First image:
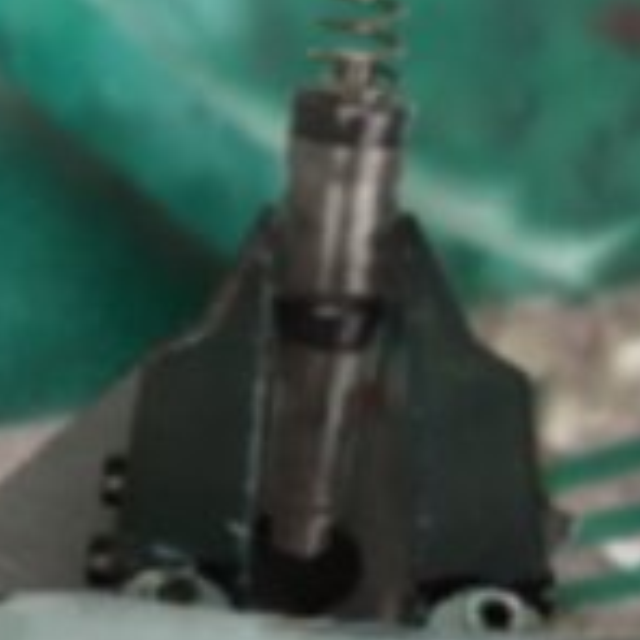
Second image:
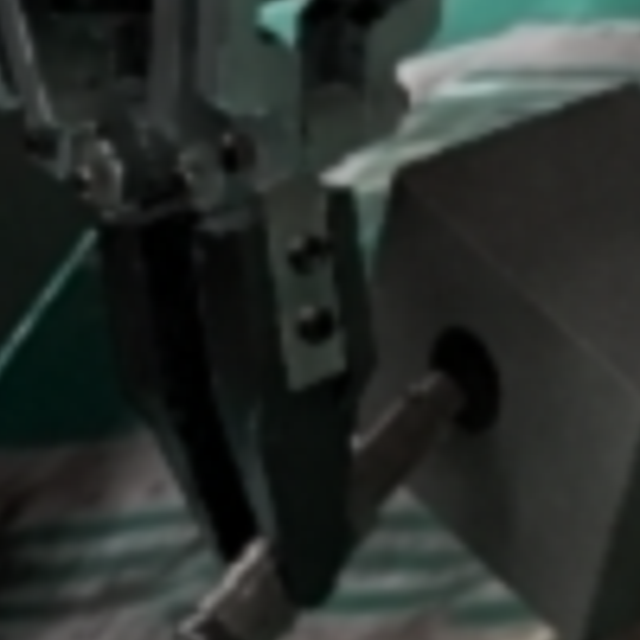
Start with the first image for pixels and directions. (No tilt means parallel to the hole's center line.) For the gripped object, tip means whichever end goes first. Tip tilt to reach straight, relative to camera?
23° away from the camera.

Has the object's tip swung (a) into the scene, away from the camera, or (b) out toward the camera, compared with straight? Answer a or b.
b
